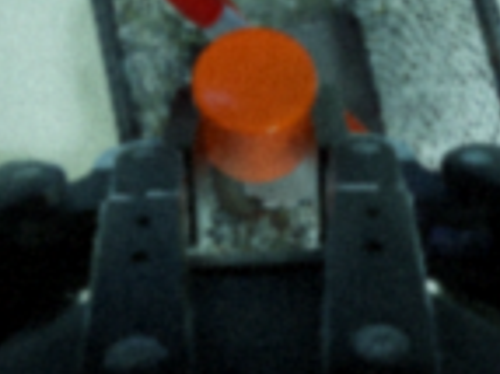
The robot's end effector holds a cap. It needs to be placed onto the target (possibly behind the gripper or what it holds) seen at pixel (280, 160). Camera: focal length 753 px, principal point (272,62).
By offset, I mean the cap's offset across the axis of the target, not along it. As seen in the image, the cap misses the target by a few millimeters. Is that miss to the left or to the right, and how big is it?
To the left, 6 mm

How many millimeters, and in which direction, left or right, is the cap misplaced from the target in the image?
6 mm, left

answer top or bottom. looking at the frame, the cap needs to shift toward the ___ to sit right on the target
bottom

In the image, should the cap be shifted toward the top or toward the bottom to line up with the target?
Toward the bottom

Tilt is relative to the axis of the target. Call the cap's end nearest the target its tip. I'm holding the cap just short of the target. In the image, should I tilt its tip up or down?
Up
